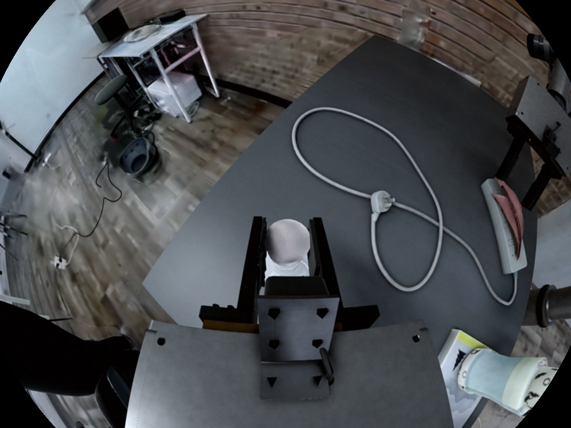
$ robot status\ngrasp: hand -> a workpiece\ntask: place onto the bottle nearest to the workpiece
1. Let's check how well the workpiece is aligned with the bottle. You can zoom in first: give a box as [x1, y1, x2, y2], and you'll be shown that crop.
[240, 190, 340, 290]
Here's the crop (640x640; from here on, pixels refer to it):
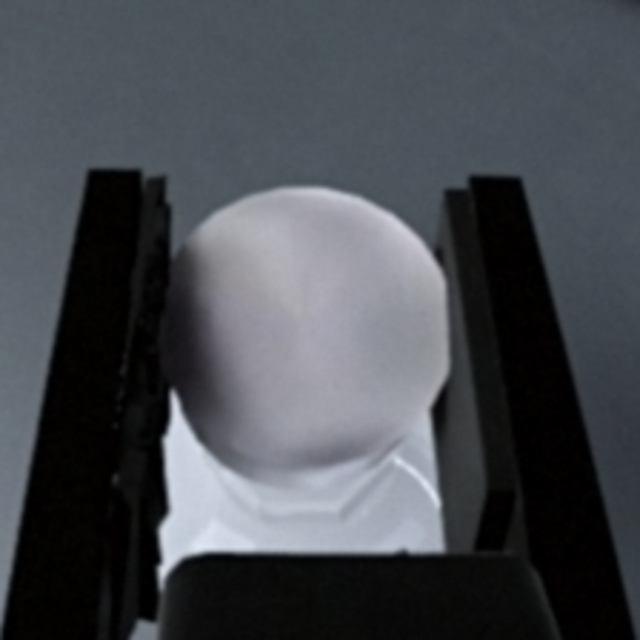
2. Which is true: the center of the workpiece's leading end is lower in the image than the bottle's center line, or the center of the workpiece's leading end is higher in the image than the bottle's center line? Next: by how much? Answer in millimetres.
Higher, 5.2 mm
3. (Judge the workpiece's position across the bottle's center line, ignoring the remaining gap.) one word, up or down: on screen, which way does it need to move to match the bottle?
down
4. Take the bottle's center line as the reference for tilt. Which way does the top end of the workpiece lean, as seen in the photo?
Right
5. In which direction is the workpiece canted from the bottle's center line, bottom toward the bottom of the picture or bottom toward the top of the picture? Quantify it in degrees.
Down, 6.9 deg
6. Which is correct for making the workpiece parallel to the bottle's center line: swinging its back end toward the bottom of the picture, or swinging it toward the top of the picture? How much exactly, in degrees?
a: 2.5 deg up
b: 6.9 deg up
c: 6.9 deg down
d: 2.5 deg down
c
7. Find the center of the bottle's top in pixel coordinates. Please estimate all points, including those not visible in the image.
(297, 417)
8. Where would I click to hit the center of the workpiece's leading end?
(299, 369)
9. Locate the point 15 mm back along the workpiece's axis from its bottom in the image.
(304, 326)
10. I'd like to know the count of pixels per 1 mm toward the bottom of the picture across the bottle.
7.7
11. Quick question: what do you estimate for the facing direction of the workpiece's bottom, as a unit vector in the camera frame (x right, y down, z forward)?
[-0.04, 0.47, 0.88]
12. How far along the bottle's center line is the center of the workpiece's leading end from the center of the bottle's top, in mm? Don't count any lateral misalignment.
Can't tell exactly from nearly end-on: roughly 0 to 13 mm. A side view would help.
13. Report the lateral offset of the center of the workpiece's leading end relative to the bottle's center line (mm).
5.2 mm
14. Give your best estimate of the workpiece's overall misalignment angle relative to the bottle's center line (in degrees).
9.3 deg
